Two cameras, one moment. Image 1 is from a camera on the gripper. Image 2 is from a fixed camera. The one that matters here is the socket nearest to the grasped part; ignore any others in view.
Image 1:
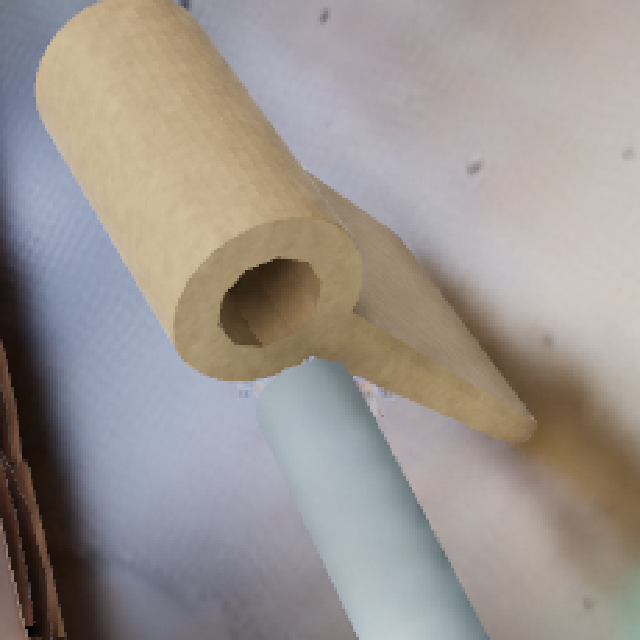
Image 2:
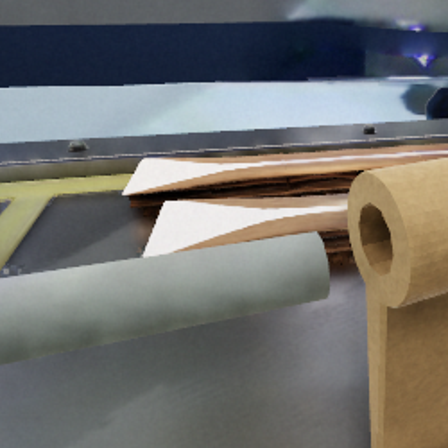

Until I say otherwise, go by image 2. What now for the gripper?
Tilt the grasped part's rear end 4° down in the image and 3° toward the camera, pivoting on its leading end. Shift the grasped part 2.4 mm up in the image and 7.4 mm toward the camera. Then guide it straight in.
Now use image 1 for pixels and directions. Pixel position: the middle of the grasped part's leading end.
(305, 397)
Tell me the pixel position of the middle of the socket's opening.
(270, 303)
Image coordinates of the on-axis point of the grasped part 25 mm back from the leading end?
(382, 555)
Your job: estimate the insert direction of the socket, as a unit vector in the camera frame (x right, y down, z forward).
[-0.46, -0.73, 0.49]
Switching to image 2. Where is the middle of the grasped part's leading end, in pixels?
(320, 265)
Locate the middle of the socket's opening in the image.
(374, 239)
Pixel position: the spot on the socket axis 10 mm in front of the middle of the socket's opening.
(323, 251)
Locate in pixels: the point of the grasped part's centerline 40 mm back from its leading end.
(75, 308)
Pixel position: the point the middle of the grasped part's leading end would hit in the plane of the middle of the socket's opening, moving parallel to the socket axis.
(362, 255)
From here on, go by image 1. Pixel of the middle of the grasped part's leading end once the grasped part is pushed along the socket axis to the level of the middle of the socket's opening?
(274, 349)
